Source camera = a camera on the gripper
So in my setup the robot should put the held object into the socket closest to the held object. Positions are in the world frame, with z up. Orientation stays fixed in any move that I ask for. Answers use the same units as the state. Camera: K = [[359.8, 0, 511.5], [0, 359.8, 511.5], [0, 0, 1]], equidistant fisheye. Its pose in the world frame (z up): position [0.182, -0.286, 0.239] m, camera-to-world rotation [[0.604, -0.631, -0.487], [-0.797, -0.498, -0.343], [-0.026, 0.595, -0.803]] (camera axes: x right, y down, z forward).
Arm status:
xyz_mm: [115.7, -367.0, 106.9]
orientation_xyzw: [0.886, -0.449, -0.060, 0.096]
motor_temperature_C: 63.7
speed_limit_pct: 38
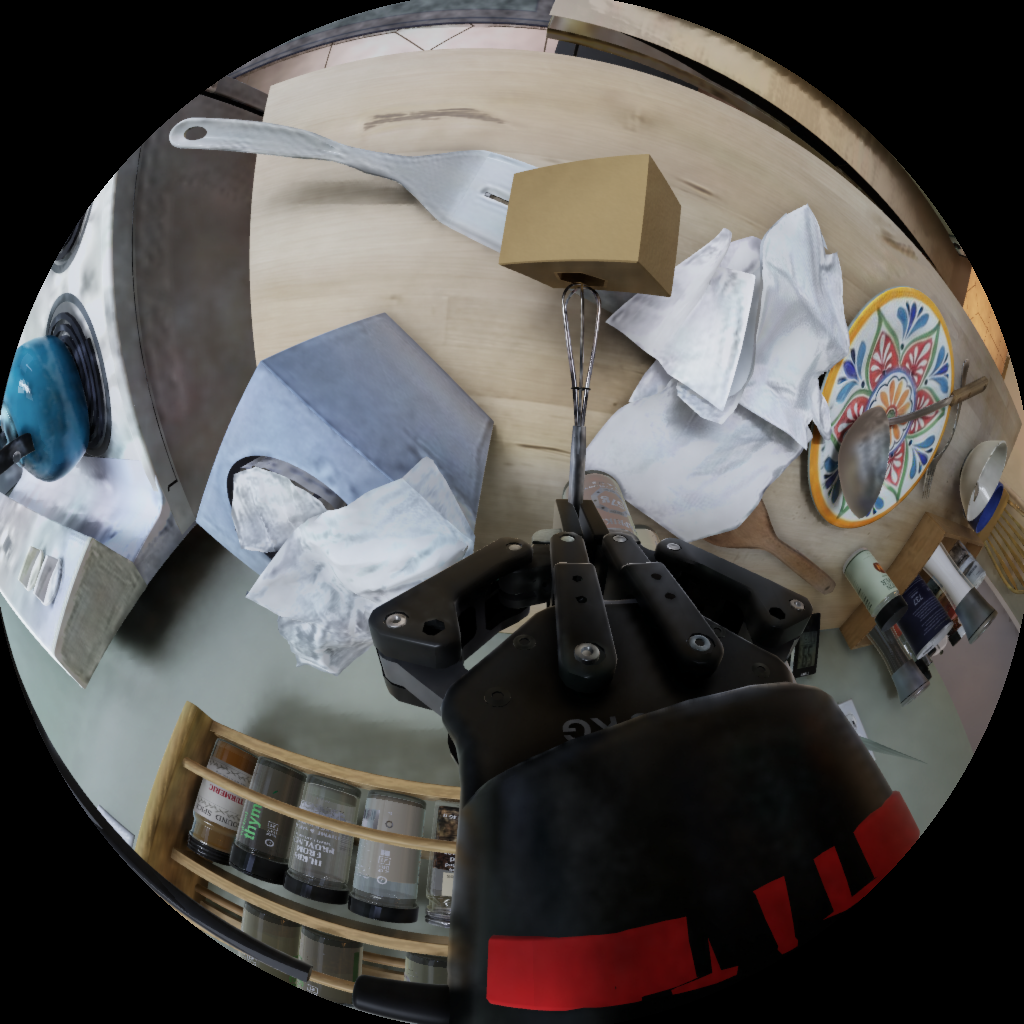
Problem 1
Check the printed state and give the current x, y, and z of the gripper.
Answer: [115.7, -367.0, 106.9]
